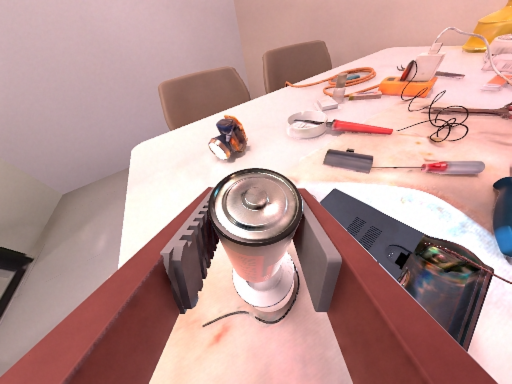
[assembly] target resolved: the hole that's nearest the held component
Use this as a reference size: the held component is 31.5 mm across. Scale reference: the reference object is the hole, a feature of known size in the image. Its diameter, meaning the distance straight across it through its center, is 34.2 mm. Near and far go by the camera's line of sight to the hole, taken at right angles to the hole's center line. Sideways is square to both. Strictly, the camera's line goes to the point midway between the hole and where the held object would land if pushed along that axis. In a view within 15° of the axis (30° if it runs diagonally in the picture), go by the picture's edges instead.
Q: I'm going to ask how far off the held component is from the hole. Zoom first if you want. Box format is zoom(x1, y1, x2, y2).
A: zoom(180, 170, 360, 350)
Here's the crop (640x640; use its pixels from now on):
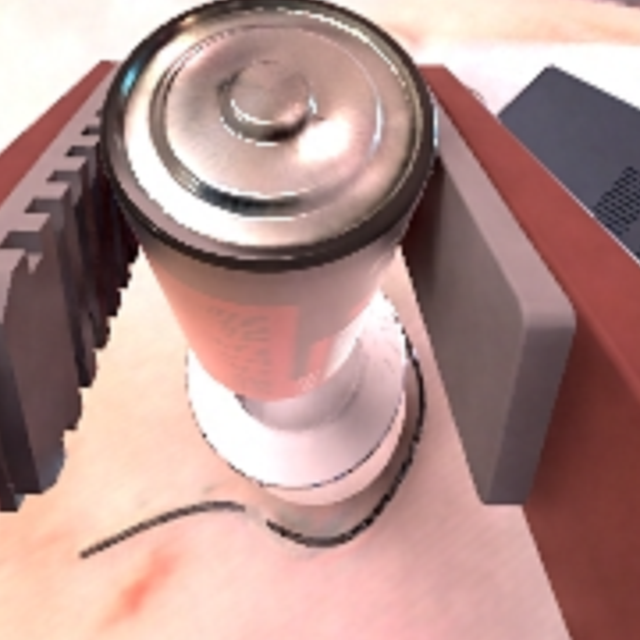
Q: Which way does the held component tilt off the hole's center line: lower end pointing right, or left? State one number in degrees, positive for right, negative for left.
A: -7
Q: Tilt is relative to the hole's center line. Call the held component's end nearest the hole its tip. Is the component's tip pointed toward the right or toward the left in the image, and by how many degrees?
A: Toward the left, 7°
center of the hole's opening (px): (292, 351)
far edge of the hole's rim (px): (263, 291)
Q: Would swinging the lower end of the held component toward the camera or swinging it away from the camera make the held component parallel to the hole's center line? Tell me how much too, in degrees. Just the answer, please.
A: toward, 7°
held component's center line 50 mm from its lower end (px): (268, 144)
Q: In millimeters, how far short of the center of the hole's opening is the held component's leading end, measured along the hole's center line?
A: Can't tell exactly from this far: probably 46 to 62 mm. A closer look would help.
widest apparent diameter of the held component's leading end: 187 px
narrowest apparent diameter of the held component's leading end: 179 px
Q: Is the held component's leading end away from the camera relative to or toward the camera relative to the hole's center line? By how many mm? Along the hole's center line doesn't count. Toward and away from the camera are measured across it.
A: toward, 6.0 mm
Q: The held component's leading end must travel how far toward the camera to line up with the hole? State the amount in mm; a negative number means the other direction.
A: -6.0
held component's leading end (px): (271, 298)
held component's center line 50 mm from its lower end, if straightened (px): (193, 130)
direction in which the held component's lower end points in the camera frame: [0.01, 0.63, 0.77]
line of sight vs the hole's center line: 17°
